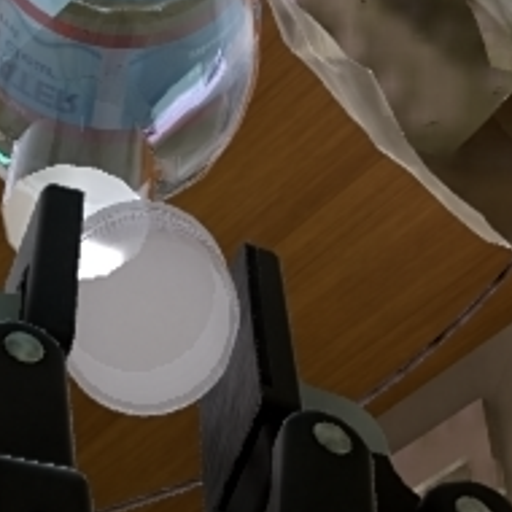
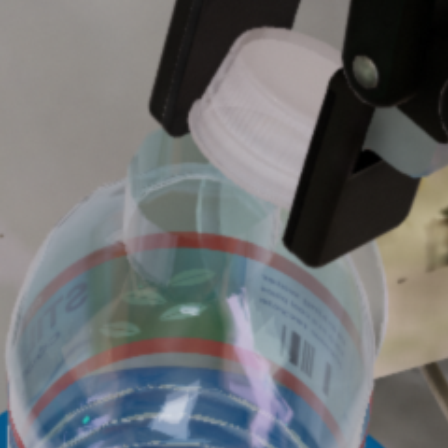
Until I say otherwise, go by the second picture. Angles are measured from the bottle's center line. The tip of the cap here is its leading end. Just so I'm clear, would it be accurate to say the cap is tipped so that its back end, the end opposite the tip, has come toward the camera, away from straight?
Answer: No
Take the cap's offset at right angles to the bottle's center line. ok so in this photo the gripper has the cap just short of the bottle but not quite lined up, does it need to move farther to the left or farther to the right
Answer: farther to the left
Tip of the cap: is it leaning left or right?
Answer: Left.
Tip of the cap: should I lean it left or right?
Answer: Right.
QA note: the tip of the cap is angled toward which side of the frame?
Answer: Left
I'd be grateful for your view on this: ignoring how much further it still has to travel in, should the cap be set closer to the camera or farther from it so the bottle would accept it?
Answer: farther
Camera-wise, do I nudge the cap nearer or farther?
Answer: farther
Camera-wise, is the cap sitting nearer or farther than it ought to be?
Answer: nearer
